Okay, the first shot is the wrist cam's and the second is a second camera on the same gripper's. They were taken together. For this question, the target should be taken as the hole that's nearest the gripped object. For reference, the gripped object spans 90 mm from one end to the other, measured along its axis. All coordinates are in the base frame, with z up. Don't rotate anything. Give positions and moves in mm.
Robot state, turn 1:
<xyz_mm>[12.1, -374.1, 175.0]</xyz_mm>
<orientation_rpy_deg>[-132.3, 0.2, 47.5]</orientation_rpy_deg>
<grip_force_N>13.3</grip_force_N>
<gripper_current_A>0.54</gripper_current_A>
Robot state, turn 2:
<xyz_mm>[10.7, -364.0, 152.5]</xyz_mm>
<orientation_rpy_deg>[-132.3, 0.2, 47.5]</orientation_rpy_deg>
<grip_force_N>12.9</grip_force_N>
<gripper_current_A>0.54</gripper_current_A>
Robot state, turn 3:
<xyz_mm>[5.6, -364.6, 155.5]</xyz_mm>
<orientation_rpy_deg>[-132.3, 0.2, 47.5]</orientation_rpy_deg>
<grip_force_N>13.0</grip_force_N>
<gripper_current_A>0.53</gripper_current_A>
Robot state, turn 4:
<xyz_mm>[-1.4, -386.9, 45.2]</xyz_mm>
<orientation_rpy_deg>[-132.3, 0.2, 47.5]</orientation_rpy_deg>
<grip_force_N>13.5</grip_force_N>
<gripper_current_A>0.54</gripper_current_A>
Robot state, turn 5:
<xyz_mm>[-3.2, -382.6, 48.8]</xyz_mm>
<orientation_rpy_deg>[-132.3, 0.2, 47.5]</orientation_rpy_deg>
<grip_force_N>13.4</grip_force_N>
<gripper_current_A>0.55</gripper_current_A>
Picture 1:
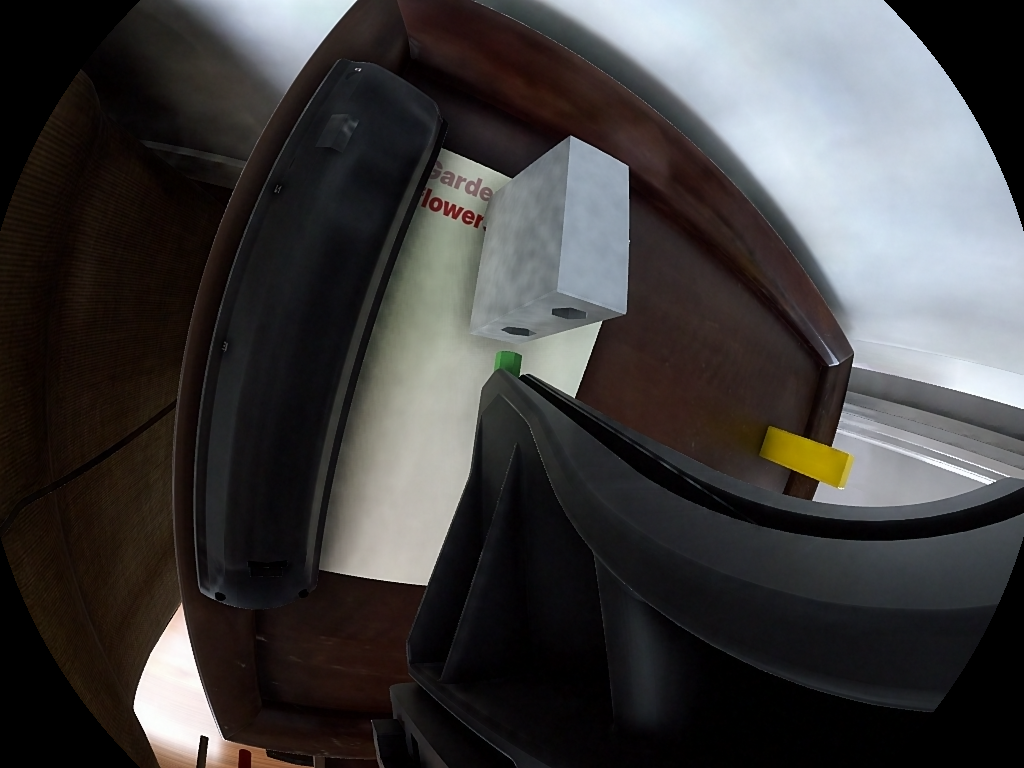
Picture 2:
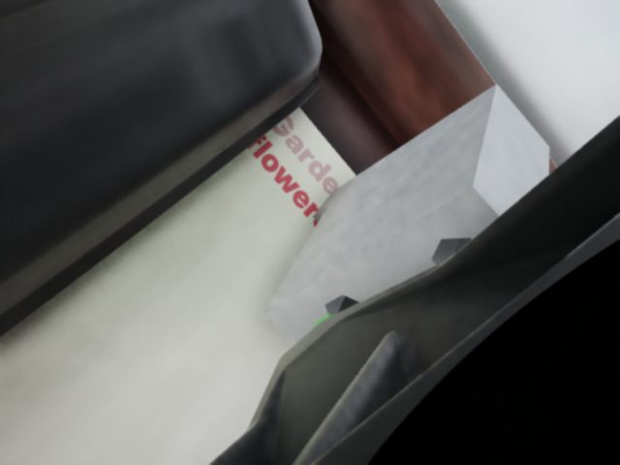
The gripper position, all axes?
[-3.2, -382.6, 48.8]
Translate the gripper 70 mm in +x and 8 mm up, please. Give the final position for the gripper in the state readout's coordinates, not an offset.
[66.8, -382.6, 56.8]
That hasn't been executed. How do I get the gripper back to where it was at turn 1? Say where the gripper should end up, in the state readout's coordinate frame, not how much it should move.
[12.1, -374.1, 175.0]
